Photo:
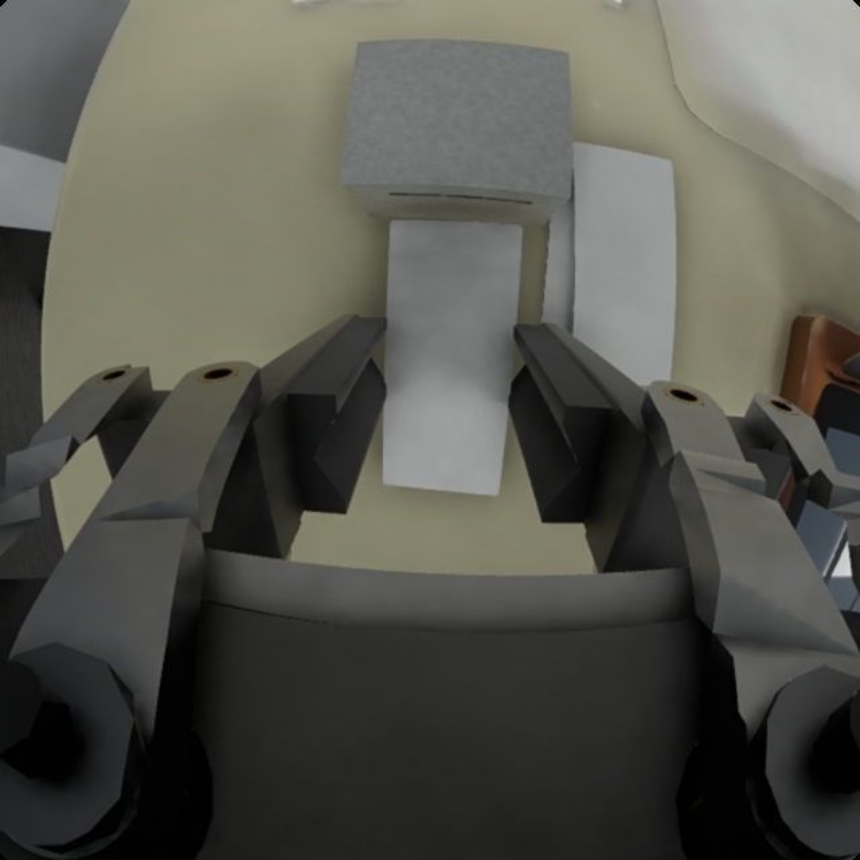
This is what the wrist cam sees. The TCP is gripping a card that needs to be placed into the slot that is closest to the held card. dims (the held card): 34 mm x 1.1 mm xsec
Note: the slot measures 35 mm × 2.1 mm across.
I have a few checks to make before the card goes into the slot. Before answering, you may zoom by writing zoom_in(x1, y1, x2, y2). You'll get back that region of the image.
zoom_in(240, 150, 660, 570)
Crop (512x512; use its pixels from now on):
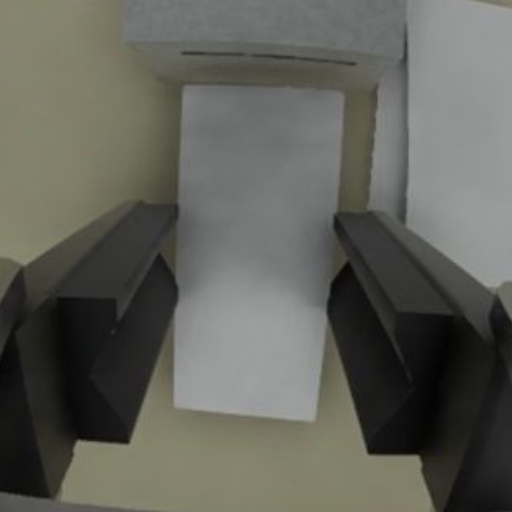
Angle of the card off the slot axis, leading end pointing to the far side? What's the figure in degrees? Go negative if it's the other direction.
-3
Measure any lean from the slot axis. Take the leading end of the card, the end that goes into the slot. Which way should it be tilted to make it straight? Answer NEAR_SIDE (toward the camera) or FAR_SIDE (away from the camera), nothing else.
FAR_SIDE
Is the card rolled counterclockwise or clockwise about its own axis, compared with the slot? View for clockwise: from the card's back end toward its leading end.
Counterclockwise
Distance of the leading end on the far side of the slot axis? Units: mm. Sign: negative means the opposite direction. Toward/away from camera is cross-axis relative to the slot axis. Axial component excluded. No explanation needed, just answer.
+7
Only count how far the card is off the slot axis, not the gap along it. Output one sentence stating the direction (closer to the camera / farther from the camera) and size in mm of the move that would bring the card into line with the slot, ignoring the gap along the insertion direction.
Move it 7 mm closer to the camera.
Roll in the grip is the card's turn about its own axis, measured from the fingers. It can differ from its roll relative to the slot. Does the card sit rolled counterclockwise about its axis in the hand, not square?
Yes
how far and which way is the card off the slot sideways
1 mm left
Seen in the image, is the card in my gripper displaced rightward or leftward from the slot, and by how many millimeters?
Leftward, 1 mm
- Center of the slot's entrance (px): [268, 56]
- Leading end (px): [263, 86]
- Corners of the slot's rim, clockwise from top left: [179, 51], [357, 63], [355, 65], [181, 54]
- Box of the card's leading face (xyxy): [183, 84, 344, 92]
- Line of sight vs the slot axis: 73°
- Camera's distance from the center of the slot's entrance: 10.5 cm
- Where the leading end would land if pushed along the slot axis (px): [264, 65]
